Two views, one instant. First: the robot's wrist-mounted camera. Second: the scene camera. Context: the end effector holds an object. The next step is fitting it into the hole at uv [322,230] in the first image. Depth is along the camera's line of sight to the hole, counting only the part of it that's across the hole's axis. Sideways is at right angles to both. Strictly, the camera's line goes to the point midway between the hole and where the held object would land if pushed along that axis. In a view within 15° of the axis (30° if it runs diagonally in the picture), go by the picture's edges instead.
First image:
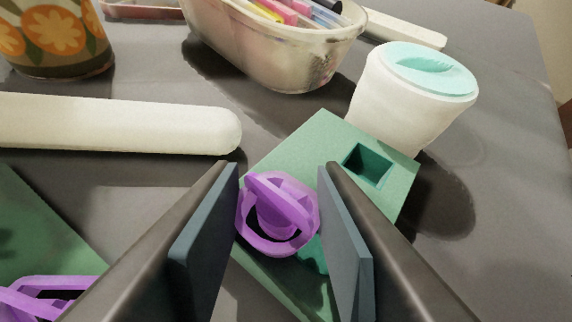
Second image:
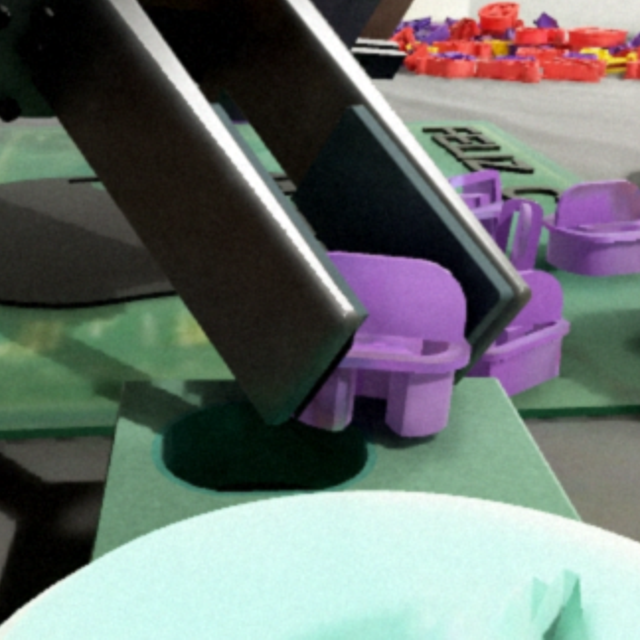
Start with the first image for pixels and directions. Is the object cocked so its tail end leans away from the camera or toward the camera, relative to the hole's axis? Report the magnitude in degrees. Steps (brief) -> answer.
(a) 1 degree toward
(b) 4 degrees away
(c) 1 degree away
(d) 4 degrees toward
Leading end at [277, 221]
20 mm back along its center line: [277, 194]
If it were straight, that would be at [285, 193]
The difference has a component of 4.0 px toward the camera
At about 2.94 px/mm, that's 4.0 / 2.94 = 1.4 mm
Its tail end leans asin(1.4 / 20) = 4° that way, so its leading end points away from the camera
Final answer: d
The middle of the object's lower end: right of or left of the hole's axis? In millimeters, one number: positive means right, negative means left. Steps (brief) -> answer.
Leading end at [277, 221], hole at [322, 230]
Gap along the axis ≈ 1.9 mm
Pushed straight in, it lands at [276, 223]
Its miss has a component of 44.3 px left
Scale that way ≈ 2.7 px/mm
Offset = 44.3 / 2.7 = 16.4 mm
Final answer: -16.4
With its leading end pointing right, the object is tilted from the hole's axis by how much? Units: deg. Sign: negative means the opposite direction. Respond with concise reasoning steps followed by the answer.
Leading end at [277, 221]
20 mm back along its center line: [277, 194]
If it were straight, that would be at [285, 193]
The difference has a component of 7.0 px left
At about 3.32 px/mm, that's 7.0 / 3.32 = 2.1 mm
Its tail end leans asin(2.1 / 20) = 6° that way, so its leading end points right
Final answer: 6
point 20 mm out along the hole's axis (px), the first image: [340, 206]
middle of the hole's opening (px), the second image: [264, 445]
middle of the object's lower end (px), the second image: [362, 406]
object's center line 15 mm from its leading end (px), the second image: [374, 310]
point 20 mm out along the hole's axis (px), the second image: [265, 314]
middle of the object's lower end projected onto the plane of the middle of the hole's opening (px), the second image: [361, 417]
